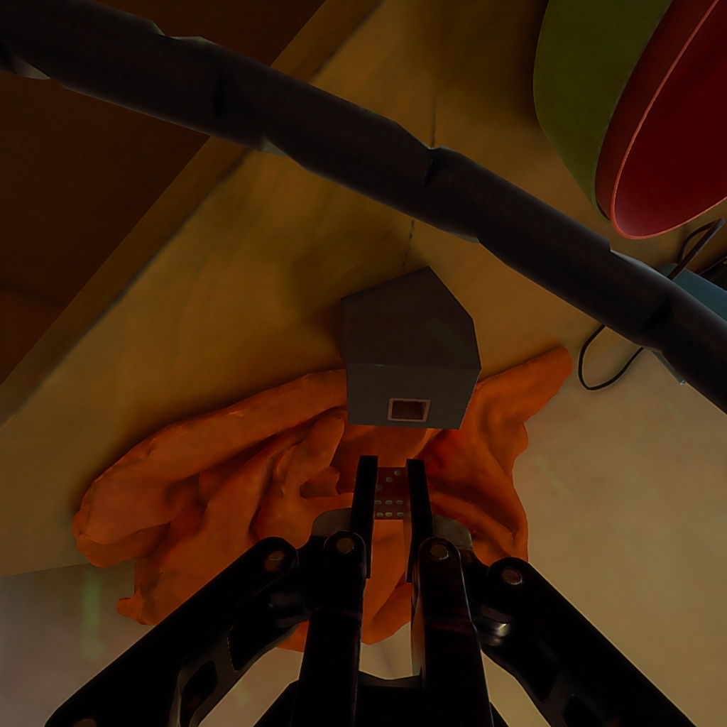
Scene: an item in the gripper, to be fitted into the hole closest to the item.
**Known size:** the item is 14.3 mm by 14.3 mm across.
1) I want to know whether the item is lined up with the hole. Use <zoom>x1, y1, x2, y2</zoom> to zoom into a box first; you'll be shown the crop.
<zoom>260, 320, 470, 530</zoom>
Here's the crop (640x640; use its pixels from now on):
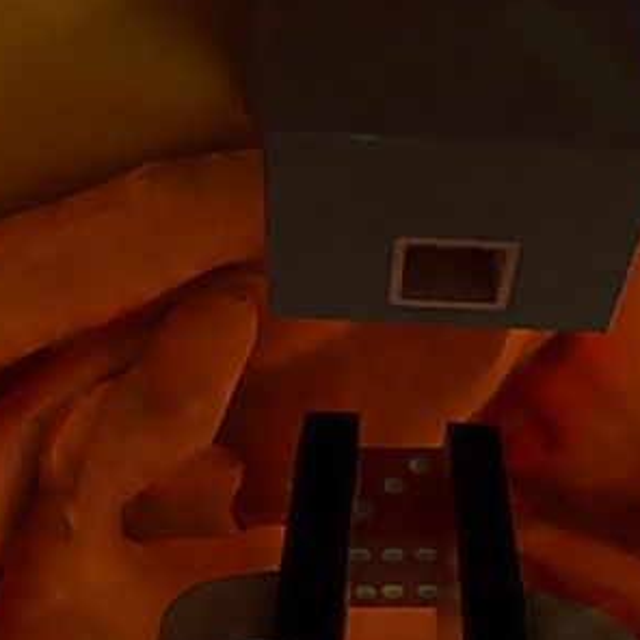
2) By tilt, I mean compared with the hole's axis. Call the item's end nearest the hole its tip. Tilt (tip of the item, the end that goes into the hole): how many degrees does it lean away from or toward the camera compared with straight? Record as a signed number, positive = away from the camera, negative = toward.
15°
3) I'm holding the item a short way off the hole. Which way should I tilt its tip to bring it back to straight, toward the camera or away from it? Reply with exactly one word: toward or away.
toward
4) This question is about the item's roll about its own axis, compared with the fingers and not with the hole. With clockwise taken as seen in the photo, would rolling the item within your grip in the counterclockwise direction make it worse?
Yes
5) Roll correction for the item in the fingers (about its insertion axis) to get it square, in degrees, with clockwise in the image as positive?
6°
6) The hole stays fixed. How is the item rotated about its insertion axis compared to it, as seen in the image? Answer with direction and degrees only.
counterclockwise 6 degrees
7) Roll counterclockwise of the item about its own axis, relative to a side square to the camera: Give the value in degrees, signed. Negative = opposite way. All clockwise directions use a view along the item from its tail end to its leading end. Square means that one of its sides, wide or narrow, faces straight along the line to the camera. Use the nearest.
3
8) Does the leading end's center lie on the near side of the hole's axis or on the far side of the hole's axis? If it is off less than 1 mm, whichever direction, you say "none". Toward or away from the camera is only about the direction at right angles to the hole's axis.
near side
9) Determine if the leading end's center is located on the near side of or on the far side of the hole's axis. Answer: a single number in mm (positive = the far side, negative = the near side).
-3.0
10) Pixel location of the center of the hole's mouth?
(452, 274)
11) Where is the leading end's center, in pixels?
(394, 481)
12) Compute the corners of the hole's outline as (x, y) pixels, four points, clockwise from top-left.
(405, 244), (508, 248), (496, 304), (399, 299)
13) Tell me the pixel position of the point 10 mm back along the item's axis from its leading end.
(394, 545)
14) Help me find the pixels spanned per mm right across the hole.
6.7
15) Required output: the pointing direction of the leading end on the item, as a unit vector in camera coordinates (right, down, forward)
[0.06, -0.57, 0.82]
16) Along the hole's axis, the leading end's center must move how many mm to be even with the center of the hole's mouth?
34.4 mm
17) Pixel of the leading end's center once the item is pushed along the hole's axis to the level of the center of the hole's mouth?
(396, 263)
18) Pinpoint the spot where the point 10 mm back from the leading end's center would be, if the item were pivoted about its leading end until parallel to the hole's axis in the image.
(394, 556)
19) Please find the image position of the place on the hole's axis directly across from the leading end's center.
(458, 492)
